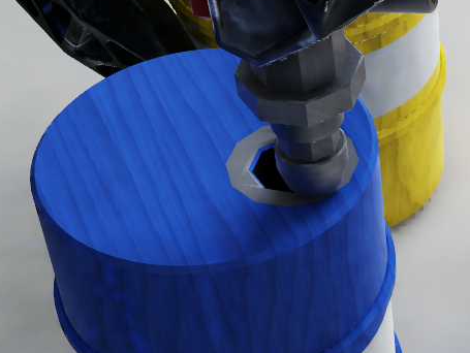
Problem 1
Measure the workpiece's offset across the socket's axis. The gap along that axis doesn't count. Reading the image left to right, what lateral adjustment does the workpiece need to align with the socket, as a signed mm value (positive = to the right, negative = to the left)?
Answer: -3 mm

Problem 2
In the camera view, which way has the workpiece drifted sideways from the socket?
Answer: To the right

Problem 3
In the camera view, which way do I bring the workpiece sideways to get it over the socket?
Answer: To the left

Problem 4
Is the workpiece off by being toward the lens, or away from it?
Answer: Toward the lens, 6 mm.

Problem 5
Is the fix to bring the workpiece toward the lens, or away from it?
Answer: Away from the lens, 6 mm.

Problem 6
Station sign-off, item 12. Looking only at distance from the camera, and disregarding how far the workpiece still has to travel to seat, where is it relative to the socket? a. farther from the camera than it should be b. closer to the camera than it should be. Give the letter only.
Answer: b
